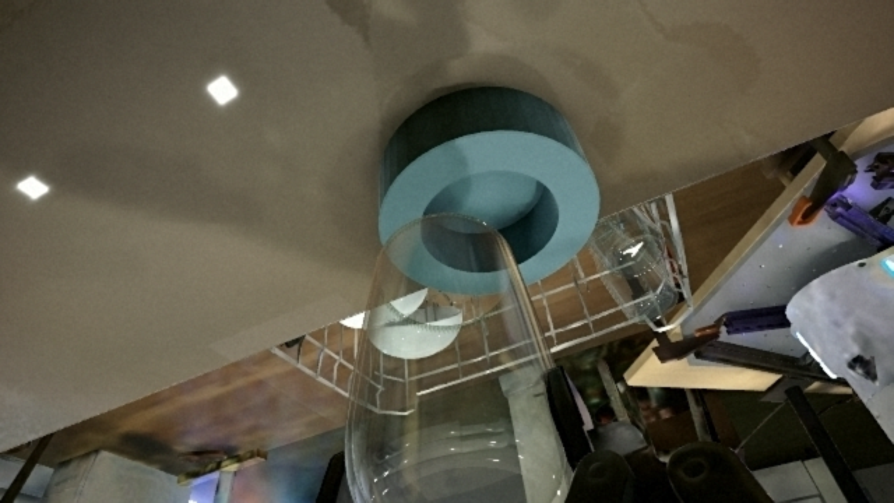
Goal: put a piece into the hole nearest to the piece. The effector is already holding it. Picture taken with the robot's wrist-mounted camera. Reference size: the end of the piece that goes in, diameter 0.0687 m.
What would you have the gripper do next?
Swing the piece's back end 15° farther from the camera, pivoting on its leading end. Move the piece 25.1 mm right and 4.7 mm farther from the camera. Then slide it straight in.
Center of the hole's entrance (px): (489, 226)
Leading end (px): (445, 274)
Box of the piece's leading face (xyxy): [375, 212, 514, 327]
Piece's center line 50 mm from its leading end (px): (451, 347)
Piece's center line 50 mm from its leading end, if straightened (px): (455, 368)
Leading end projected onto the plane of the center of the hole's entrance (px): (440, 227)
